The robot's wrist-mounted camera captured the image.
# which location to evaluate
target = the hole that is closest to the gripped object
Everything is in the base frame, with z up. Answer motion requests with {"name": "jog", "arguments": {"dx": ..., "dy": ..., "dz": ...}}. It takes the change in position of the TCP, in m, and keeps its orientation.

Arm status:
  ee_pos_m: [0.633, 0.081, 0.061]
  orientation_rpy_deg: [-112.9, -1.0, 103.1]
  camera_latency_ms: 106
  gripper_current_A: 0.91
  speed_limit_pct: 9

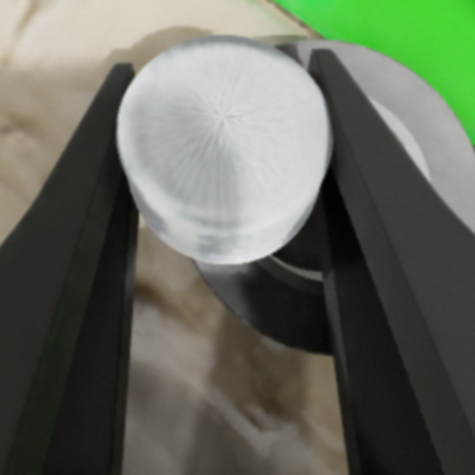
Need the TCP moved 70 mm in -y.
{"name": "jog", "arguments": {"dx": 0.000, "dy": -0.070, "dz": 0.000}}
